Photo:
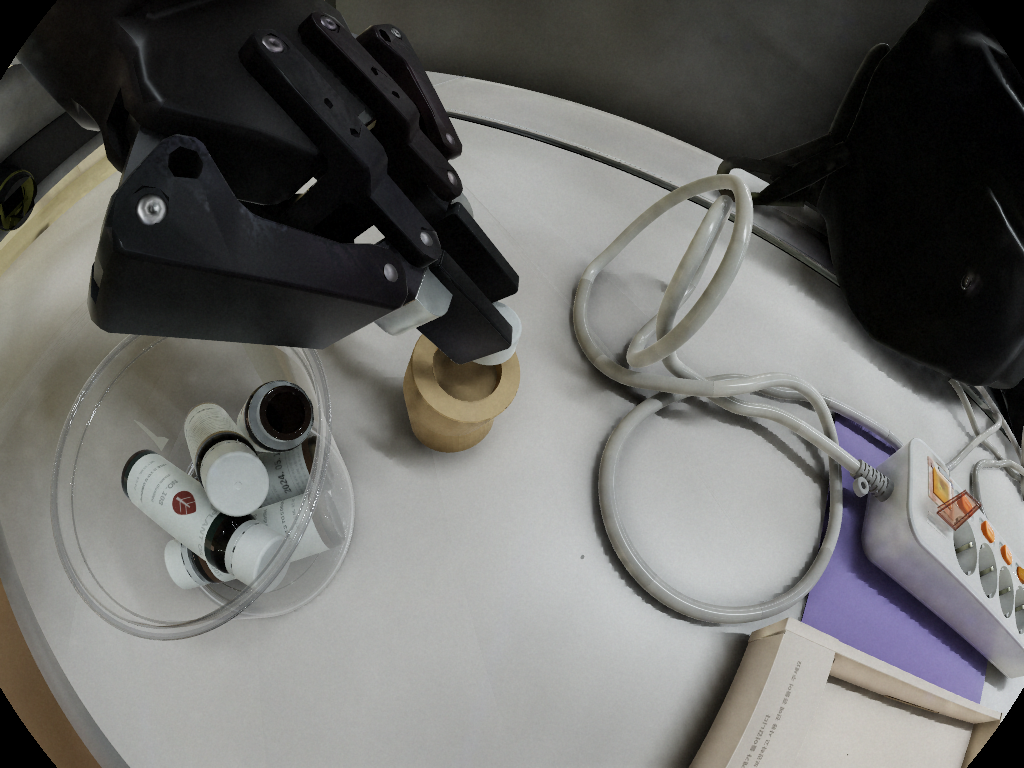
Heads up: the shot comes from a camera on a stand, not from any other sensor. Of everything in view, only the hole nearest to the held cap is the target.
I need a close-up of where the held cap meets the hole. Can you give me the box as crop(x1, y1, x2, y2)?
crop(410, 260, 580, 430)
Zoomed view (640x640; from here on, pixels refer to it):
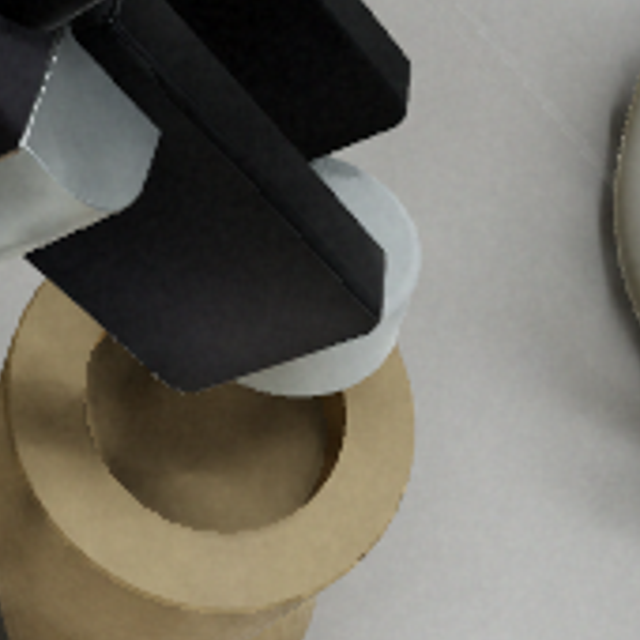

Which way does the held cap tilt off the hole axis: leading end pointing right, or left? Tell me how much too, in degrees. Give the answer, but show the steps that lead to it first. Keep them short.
Leading end at (286, 301)
10 mm back along its center line: (306, 233)
If it were straight, that would be at (319, 258)
The difference has a component of 12.4 px left
At about 10.83 px/mm, that's 12.4 / 10.83 = 1.1 mm
Its back end leans asin(1.1 / 10) = 6° that way, so its leading end points right
Answer: right, 6°

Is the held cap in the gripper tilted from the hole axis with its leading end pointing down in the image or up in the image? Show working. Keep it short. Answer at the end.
Leading end at (286, 301)
10 mm back along its center line: (306, 233)
If it were straight, that would be at (319, 258)
The difference has a component of 25.1 px up in the image
At about 10.08 px/mm, that's 25.1 / 10.08 = 2.5 mm
Its back end leans asin(2.5 / 10) = 14° that way, so its leading end points down in the image
Answer: down

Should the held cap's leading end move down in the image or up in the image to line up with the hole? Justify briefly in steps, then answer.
Leading end at (286, 301), hole at (218, 401)
Gap along the axis ≈ 7.5 mm
Pushed straight in, it lands at (263, 330)
Its miss has a component of 76.3 px up in the image
Scale that way ≈ 9.56 px/mm
Offset = 76.3 / 9.56 = 8.0 mm
Answer: down
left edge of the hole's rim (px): (84, 385)
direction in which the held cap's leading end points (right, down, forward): [-0.23, 0.53, 0.82]
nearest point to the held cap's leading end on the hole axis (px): (238, 374)
